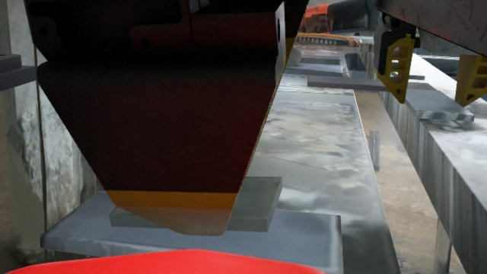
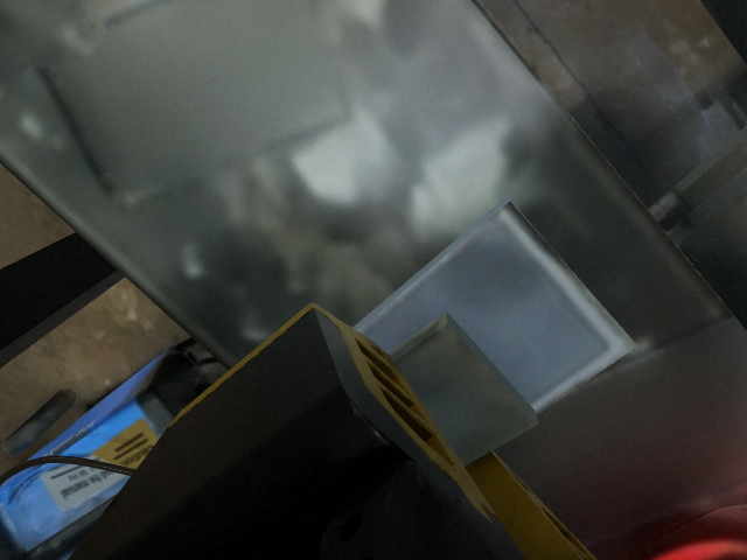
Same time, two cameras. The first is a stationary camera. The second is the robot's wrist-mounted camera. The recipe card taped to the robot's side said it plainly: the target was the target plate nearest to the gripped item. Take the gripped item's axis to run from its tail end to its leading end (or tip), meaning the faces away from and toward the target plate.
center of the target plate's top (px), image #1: (201, 224)
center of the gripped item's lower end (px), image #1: (200, 207)
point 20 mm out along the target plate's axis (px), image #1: (202, 172)
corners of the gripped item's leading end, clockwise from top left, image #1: (142, 187), (282, 188), (272, 232), (109, 228)
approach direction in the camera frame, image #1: [-0.04, 0.96, 0.28]
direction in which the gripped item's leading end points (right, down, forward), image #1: [0.08, 0.93, 0.35]
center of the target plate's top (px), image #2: (398, 409)
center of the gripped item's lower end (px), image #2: (394, 426)
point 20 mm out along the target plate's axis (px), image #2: (396, 463)
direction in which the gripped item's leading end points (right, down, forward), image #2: [0.07, -0.47, 0.88]
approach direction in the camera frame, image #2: [0.06, -0.34, 0.94]
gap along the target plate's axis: 6.6 mm
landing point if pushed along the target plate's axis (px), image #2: (395, 410)
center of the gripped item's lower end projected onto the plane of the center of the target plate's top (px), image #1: (200, 224)
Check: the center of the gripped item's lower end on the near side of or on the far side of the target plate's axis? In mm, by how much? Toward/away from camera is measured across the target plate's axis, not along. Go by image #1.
0.5 mm to the far side
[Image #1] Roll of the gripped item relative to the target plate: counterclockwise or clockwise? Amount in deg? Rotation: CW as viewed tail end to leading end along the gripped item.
0°
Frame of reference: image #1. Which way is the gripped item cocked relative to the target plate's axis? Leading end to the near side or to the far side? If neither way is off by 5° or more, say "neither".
neither
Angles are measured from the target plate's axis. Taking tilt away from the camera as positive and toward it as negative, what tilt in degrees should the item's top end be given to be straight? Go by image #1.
+4°
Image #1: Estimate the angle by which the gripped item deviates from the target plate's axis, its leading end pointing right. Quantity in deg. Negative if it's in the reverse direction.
7
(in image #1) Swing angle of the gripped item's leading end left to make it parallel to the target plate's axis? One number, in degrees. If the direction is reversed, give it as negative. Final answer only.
7
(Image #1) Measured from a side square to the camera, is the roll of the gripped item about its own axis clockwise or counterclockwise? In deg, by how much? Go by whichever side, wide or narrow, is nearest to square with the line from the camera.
18° clockwise
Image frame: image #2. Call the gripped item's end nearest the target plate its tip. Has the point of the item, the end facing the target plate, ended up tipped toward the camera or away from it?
Toward the camera
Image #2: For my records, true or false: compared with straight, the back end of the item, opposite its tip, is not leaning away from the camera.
False
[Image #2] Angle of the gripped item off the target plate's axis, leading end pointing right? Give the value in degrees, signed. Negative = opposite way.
1
